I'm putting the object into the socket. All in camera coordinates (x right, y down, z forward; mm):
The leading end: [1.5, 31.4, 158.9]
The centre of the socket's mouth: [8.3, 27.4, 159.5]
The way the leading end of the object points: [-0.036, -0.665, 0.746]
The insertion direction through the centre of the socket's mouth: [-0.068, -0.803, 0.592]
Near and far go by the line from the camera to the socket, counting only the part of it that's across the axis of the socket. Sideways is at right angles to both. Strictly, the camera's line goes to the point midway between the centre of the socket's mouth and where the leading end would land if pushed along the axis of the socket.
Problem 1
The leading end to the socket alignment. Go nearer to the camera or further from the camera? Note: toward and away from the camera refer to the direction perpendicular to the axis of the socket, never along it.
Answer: nearer
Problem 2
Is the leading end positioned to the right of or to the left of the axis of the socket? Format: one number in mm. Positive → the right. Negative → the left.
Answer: -7.2
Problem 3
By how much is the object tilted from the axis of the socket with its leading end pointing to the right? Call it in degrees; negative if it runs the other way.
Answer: 1
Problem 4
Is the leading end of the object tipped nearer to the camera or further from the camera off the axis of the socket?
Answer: further
